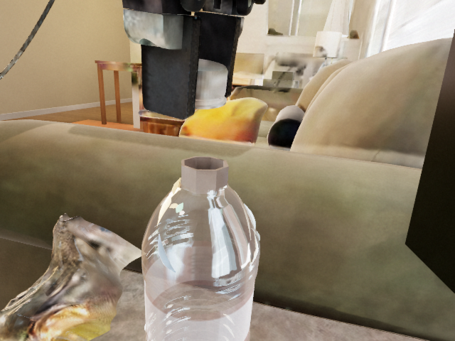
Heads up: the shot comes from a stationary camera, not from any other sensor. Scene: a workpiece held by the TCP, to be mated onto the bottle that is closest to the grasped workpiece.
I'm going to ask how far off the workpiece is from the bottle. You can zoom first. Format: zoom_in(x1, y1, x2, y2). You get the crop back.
zoom_in(130, 70, 260, 200)
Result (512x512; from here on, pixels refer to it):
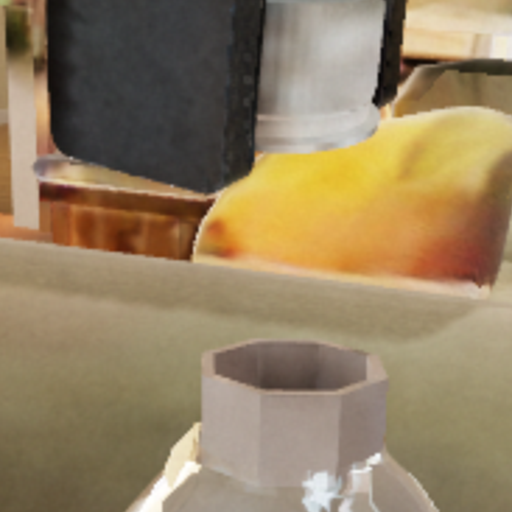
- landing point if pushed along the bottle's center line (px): (245, 358)
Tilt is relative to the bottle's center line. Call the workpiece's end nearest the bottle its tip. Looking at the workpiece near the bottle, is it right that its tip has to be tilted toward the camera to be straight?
Yes
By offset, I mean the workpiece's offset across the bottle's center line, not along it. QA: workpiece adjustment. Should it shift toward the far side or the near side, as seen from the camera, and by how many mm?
Near side, 2 mm
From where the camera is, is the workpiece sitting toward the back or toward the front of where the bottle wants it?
back
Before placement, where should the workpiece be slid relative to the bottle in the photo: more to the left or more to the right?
It should be slid more to the right.
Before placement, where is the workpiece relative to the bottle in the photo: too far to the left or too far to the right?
It's too far to the left.
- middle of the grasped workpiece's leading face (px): (251, 111)
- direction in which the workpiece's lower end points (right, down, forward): [-0.12, 0.86, 0.50]
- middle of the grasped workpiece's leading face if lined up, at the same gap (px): (303, 116)
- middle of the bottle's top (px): (293, 364)
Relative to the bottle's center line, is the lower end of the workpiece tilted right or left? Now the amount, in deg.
left, 3 degrees
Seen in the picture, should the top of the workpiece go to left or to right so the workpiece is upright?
left
